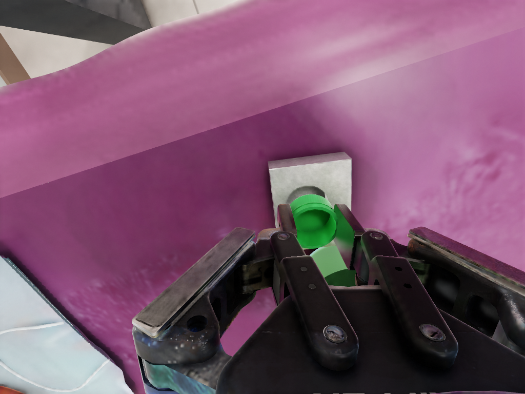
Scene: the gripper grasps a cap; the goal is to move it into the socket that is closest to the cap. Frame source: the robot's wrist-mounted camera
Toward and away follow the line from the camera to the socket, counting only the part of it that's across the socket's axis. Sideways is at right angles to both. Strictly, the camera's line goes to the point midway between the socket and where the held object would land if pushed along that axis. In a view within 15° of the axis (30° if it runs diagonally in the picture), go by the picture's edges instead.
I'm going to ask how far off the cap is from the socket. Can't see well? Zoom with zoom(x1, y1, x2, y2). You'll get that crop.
zoom(240, 150, 350, 260)
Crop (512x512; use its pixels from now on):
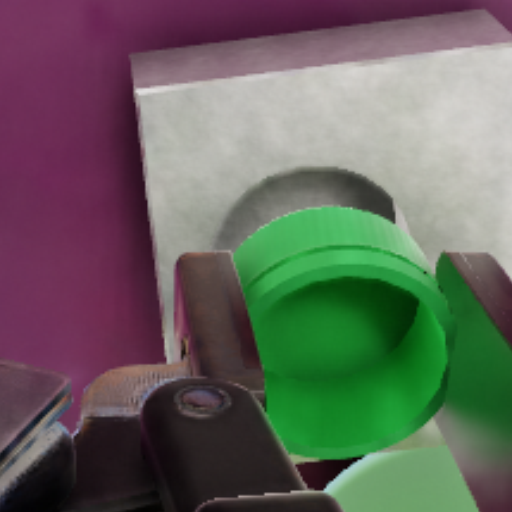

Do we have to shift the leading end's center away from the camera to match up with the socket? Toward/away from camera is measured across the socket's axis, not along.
yes

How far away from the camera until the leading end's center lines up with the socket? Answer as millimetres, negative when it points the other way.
4.2
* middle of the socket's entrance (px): (309, 259)
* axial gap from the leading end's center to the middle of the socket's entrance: 18.2 mm
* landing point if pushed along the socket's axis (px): (298, 236)
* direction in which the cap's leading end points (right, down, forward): [-0.01, -0.49, 0.87]
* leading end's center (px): (320, 294)

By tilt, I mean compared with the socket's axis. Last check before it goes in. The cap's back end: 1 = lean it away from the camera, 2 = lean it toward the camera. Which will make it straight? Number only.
2

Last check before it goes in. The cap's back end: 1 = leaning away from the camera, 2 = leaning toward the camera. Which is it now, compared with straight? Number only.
1
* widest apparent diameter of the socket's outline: 204 px
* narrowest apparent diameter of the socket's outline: 178 px
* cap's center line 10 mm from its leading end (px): (333, 336)
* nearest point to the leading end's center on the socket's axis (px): (332, 319)

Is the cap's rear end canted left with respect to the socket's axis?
yes

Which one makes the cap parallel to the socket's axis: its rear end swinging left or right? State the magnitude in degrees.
2° right
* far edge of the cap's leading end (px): (351, 374)
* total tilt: 5°
